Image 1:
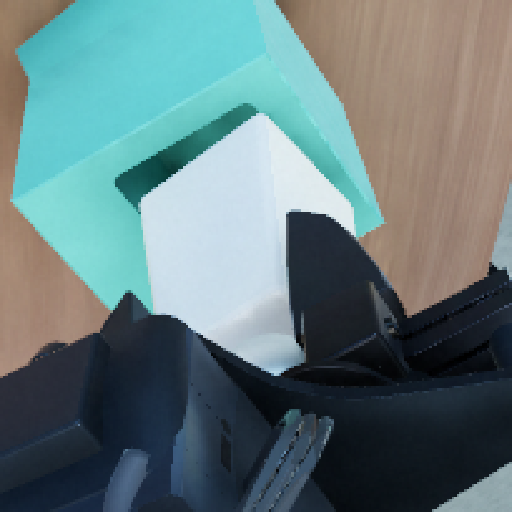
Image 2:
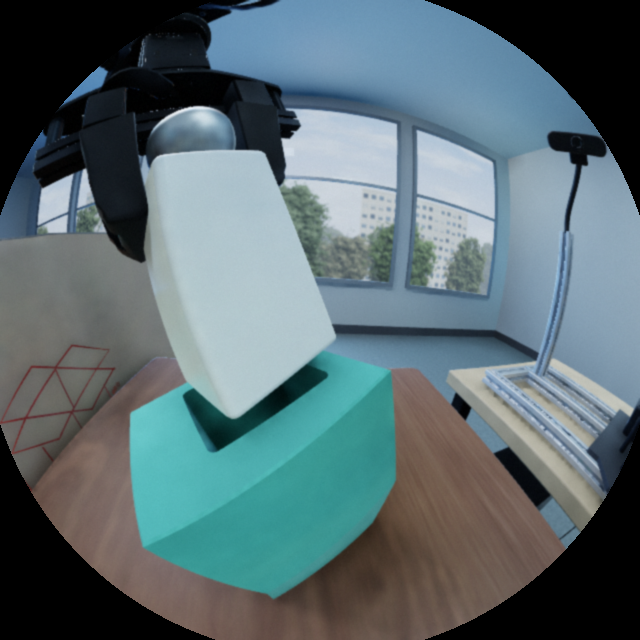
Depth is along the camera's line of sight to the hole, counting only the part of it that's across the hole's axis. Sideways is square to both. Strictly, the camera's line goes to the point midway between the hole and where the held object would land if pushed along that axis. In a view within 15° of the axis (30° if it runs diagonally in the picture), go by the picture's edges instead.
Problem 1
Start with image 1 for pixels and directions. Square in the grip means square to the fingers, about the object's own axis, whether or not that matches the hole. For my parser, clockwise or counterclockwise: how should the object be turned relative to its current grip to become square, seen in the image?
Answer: clockwise
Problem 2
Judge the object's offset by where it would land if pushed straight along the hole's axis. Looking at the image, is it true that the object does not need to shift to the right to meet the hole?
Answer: Yes
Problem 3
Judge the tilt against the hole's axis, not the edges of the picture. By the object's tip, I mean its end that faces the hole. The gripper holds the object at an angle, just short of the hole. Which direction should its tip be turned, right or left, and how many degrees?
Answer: Left, 2 degrees
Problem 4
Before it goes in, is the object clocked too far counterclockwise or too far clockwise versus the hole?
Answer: counterclockwise
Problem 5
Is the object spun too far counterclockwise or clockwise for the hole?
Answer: Counterclockwise
